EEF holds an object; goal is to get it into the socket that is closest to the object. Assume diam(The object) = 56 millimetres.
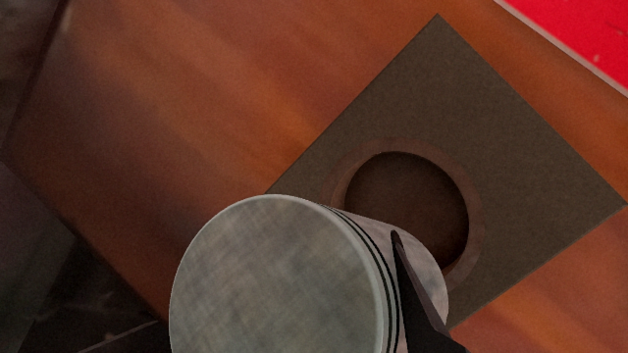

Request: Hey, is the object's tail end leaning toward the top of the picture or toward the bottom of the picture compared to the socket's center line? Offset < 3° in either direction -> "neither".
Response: Up

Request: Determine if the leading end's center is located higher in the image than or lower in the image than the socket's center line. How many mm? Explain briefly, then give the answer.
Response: Leading end at [366, 301], socket at [395, 221]
Gap along the axis ≈ 32.1 mm
Pushed straight in, it lands at [390, 273]
Its miss has a component of 51.8 px toward the bottom of the picture
Scale that way ≈ 2.4 px/mm
Offset = 51.8 / 2.4 = 21.6 mm
So: Lower, 21.6 mm

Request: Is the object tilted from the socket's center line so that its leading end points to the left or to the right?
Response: Right
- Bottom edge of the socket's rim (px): [393, 289]
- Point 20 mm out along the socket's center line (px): [381, 233]
